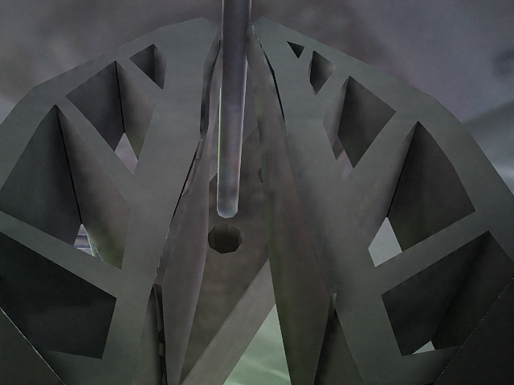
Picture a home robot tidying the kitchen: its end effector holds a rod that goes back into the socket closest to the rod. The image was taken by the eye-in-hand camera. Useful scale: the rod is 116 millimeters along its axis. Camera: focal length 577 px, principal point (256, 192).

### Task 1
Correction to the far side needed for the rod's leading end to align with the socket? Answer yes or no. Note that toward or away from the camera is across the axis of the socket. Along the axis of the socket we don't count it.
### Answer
no
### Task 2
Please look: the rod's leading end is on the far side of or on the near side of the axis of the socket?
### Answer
far side
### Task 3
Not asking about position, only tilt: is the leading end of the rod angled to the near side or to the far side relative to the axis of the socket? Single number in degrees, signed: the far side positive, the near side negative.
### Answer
-7
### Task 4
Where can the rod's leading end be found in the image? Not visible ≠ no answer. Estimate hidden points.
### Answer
(227, 210)
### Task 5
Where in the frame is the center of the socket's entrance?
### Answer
(224, 238)
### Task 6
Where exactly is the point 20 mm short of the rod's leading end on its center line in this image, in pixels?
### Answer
(230, 145)
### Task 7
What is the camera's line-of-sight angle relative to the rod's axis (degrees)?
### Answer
42
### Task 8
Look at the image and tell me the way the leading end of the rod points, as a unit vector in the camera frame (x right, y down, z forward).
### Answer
[-0.07, 0.69, 0.72]
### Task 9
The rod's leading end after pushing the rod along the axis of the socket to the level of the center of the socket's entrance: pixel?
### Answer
(226, 213)
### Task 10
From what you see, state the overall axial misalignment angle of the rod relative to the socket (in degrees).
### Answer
7
